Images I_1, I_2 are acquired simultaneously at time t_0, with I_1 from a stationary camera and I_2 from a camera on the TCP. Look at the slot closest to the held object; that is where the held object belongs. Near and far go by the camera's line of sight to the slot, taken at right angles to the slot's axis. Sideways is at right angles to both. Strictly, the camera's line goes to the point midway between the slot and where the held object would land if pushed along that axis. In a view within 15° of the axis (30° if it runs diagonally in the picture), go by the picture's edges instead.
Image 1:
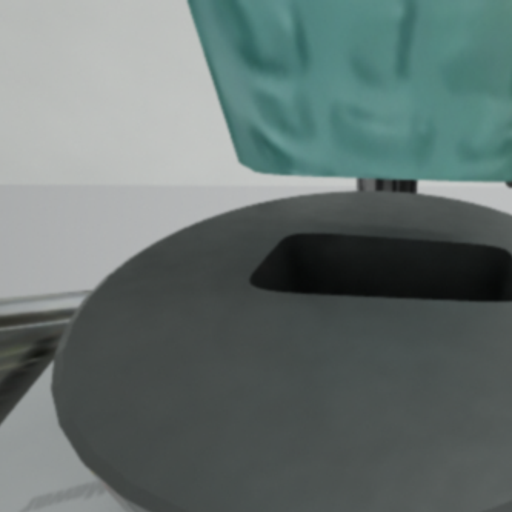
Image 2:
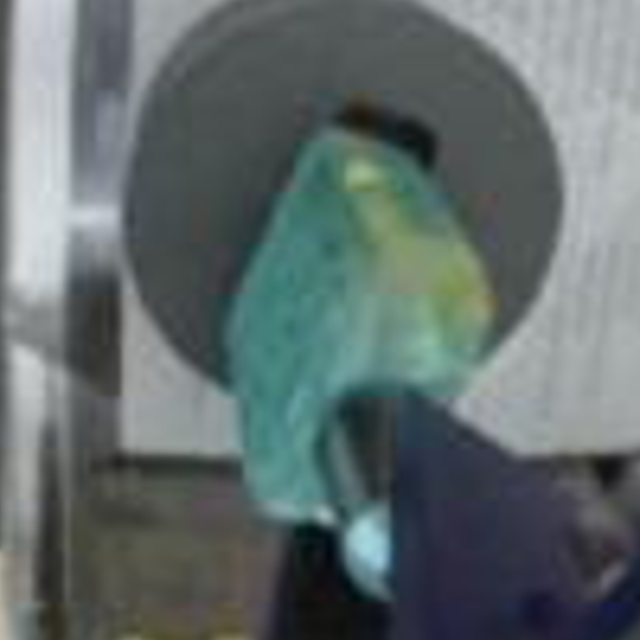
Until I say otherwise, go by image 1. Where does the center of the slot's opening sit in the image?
(400, 263)

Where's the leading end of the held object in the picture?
(395, 162)

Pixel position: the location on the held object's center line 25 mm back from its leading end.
(388, 28)

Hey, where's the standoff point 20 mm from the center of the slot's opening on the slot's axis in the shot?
(402, 182)

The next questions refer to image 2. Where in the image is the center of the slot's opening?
(349, 223)

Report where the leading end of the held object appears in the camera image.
(320, 249)

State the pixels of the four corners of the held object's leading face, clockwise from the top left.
(317, 117), (426, 157), (322, 368), (217, 336)

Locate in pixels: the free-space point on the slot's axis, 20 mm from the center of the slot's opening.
(361, 251)

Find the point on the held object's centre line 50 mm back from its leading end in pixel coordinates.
(355, 359)

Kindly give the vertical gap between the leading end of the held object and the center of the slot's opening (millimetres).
21.7 mm

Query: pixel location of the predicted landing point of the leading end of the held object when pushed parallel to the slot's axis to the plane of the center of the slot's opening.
(310, 219)

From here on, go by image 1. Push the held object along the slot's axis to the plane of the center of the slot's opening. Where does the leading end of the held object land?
(394, 245)

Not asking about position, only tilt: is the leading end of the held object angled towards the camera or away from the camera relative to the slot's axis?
Away

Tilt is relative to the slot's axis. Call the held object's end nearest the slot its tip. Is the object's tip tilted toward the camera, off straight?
No.

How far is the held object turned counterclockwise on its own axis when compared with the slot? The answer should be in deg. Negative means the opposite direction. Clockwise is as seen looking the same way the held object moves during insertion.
-1

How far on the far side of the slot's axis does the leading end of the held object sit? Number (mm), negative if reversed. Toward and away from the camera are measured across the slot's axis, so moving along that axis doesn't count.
9.8

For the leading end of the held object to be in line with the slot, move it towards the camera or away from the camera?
Towards

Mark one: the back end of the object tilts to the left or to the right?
left

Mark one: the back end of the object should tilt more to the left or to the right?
right

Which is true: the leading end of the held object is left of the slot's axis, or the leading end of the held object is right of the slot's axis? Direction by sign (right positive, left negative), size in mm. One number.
-1.6

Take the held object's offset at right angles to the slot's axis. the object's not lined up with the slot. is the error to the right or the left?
to the left
